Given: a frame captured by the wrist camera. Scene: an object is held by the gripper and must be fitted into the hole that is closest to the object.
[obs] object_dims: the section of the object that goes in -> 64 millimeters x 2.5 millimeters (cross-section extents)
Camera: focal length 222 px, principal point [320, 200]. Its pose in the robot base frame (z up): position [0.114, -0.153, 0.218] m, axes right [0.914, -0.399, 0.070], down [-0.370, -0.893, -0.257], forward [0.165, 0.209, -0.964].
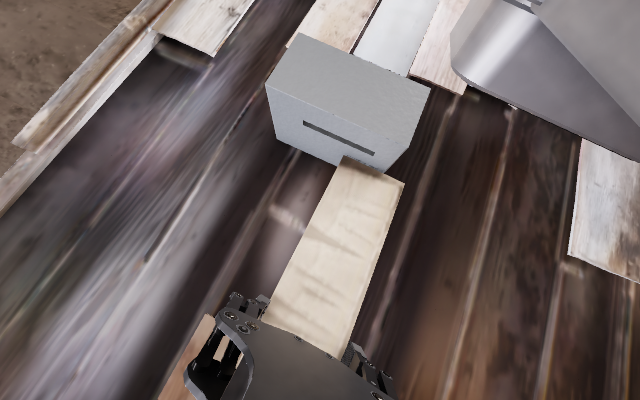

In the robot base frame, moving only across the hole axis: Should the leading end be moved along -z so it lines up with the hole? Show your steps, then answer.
Move right ≈ -41.0 mm, along [0.67, -0.74, 0.02]
Move farther from the camera ≈ -22.3 mm, along [0.01, -0.02, -1.00]
z: -41.0 × 0.02 + -22.3 × -1.0 = 21.5 mm
Answer: No
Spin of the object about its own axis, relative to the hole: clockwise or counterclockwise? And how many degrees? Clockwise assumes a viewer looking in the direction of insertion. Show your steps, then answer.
Across its leading end, its midline runs from [343, 155] to [404, 184]
Matched to the hole, that would run from [343, 155] to [404, 184]
So it's rolled about 0°
Answer: 0 degrees
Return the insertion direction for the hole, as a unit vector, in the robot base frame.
[0.75, 0.67, 0.00]
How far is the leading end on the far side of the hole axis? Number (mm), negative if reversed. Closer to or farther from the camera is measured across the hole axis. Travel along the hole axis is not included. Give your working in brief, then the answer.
Leading end at [373, 169], hole at [338, 138]
Gap along the axis ≈ 2.2 mm
Pushed straight in, it lands at [374, 167]
Its miss has a component of 12.5 px farther from the camera
Scale that way ≈ 0.56 px/mm
Offset = 12.5 / 0.56 = 22.3 mm
Answer: 22.3
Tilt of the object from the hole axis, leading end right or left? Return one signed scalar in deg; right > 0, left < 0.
1
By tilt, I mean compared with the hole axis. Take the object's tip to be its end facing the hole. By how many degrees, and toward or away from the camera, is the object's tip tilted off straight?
6 degrees, away from the camera.
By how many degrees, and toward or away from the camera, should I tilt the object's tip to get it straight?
6 degrees, toward the camera.
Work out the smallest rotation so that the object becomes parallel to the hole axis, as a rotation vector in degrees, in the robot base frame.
[4, -4, 1]
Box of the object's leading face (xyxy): [343, 154, 405, 184]
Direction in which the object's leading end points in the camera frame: [0.42, -0.83, 0.36]
